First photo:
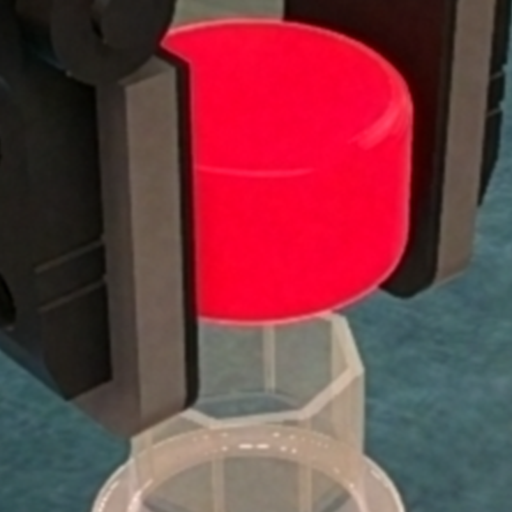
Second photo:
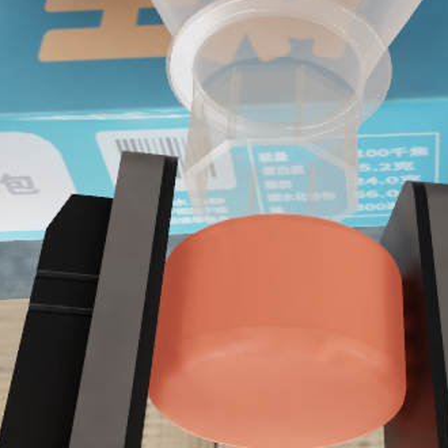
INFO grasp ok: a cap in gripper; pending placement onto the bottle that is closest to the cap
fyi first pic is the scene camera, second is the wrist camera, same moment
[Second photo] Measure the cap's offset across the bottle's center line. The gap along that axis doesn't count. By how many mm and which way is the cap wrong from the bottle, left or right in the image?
1.9 mm right
